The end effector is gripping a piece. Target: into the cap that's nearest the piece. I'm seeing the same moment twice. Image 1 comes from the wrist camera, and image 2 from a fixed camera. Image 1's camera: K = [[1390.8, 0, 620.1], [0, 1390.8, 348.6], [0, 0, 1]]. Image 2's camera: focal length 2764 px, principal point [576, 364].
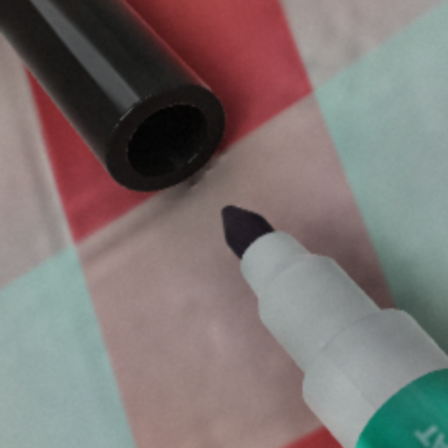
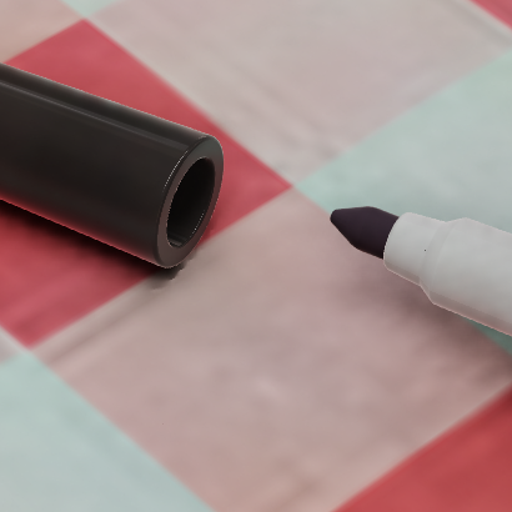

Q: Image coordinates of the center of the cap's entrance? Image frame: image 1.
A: [168, 141]

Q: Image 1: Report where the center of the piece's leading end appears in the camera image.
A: [226, 209]

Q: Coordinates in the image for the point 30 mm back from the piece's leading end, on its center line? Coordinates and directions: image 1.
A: [377, 381]

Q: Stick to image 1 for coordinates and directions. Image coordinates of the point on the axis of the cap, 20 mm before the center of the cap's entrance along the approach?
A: [255, 242]

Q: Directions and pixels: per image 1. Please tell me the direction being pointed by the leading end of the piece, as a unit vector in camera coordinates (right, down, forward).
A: [-0.65, -0.66, 0.38]

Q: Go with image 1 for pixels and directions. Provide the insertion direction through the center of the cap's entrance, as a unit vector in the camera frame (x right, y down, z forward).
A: [-0.64, -0.66, 0.39]

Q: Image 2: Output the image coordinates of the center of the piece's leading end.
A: [332, 215]

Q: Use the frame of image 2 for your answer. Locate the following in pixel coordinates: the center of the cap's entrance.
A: [190, 202]

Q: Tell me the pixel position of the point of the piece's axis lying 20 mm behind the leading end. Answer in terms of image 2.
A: [490, 276]

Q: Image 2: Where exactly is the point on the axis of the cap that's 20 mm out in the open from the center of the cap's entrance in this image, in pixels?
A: [343, 261]

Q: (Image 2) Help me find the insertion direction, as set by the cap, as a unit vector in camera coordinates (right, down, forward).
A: [-0.91, -0.35, 0.22]

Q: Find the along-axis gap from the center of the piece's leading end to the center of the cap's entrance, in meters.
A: 0.0177 m

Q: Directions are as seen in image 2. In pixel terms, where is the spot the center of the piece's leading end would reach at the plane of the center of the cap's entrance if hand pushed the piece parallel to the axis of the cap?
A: [196, 163]

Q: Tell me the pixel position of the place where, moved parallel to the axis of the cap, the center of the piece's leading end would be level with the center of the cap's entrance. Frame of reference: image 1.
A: [148, 118]

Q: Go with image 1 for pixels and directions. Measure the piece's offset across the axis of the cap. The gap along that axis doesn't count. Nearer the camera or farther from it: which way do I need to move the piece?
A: Farther from it.

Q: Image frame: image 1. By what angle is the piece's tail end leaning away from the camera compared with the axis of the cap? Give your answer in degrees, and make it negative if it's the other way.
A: 1
